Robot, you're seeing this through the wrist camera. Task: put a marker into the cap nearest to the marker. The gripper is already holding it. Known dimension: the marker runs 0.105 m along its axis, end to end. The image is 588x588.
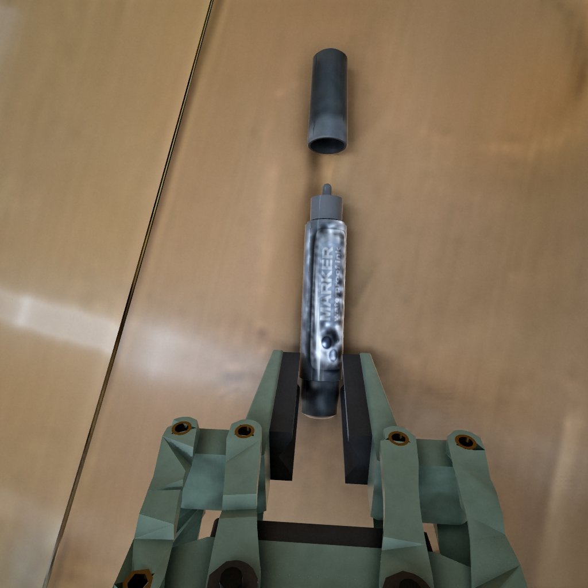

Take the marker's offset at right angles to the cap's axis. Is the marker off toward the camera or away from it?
toward
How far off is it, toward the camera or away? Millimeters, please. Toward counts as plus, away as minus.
+3.0 mm
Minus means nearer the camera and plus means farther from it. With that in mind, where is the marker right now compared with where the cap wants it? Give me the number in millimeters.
-3.0 mm
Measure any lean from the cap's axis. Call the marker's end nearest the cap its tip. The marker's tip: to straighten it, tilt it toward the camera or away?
Away, by 2°.
